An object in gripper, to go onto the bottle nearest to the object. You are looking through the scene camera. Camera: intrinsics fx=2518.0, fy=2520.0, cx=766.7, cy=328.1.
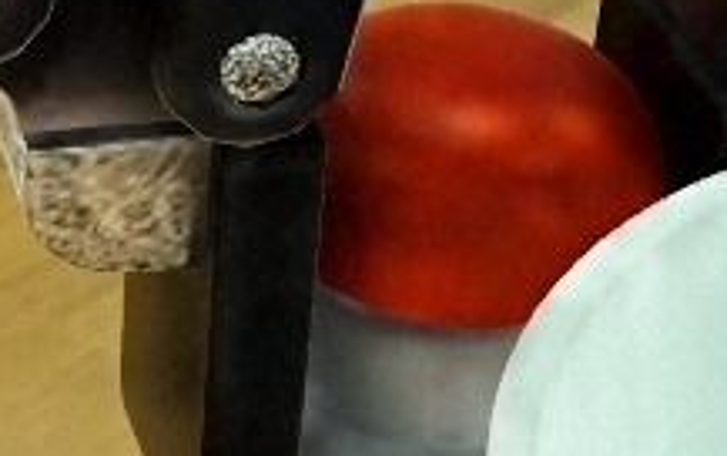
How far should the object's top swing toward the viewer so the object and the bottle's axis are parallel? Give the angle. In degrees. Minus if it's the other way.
-7
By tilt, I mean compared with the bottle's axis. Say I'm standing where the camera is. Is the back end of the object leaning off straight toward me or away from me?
Toward
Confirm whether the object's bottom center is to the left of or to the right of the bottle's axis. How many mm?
0.6 mm right
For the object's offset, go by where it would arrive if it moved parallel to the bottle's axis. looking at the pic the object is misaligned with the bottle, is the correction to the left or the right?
to the left
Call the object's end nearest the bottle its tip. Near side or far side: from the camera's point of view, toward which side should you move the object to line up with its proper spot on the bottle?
Far side
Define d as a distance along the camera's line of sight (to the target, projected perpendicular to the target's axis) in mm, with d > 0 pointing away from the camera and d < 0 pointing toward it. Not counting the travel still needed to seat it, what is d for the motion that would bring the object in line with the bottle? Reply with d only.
2.3
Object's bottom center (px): [457, 202]
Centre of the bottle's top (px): [445, 256]
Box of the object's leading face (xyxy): [250, 85, 657, 333]
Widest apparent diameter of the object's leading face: 410 px
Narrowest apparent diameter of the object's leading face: 242 px
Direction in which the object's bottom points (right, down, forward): [-0.20, 0.76, 0.61]
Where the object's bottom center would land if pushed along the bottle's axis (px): [453, 272]
